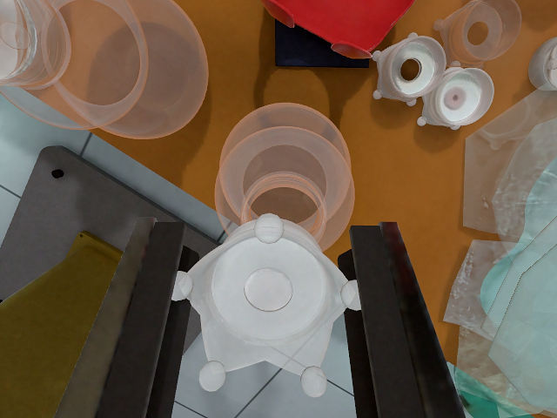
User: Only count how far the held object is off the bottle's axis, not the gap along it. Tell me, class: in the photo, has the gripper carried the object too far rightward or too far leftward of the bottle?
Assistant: It has carried it too far leftward.

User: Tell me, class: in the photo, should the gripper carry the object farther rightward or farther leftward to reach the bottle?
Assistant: It should carry it farther rightward.

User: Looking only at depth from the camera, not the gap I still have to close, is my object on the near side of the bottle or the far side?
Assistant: It's on the far side.

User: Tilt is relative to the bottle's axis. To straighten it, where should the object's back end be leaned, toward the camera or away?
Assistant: It should be leaned away from the camera.

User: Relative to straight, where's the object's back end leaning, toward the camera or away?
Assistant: It's leaning toward the camera.
